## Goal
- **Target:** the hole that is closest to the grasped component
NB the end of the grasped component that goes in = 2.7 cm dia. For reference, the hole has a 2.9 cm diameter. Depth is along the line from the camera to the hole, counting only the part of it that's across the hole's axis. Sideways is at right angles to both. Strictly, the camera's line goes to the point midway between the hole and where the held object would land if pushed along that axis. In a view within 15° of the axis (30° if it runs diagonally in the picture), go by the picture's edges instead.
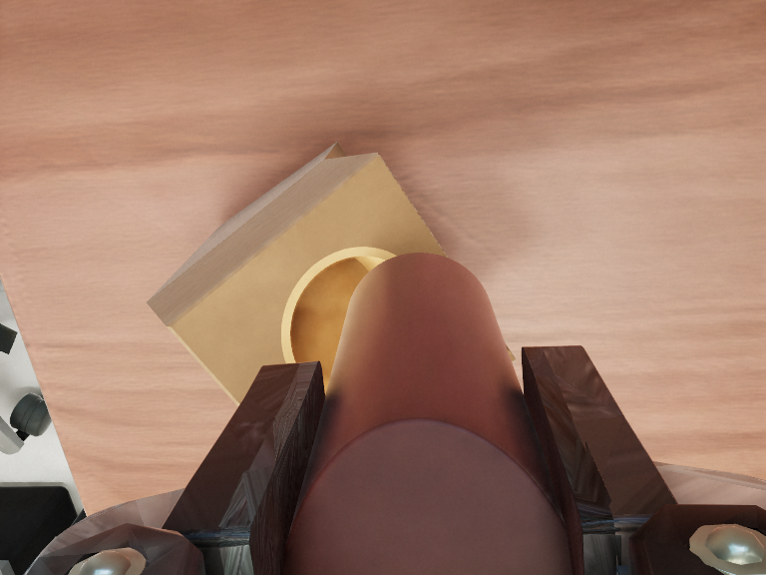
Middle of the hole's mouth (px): x=360, y=329
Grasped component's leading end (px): x=419, y=323
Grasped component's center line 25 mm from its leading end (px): x=422, y=379
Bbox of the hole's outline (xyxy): [290, 256, 425, 401]
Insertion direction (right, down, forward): [-0.42, -0.12, 0.90]
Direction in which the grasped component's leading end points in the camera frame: [0.03, -0.29, 0.96]
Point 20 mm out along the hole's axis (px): x=406, y=349
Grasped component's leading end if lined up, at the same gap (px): x=387, y=341
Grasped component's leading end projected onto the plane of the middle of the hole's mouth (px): x=390, y=313
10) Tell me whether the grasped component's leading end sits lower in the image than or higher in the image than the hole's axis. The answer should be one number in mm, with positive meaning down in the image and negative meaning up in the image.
-5.2
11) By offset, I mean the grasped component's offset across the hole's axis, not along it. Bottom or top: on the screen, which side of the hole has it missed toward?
top
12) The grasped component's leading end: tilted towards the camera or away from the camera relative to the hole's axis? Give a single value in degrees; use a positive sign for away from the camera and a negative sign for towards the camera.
21
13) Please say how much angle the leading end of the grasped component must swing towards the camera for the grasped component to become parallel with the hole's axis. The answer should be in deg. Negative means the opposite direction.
21
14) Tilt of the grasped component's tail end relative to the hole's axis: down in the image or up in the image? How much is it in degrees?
19 deg down
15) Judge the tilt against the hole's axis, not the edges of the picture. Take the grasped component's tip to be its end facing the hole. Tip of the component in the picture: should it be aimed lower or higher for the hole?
lower
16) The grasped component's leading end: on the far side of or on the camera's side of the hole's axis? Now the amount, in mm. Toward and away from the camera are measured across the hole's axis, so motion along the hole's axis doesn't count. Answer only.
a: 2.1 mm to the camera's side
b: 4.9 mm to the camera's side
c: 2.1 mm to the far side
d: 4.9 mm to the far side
d
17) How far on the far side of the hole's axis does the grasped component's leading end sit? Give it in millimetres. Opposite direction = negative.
4.9
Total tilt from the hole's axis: 28 deg
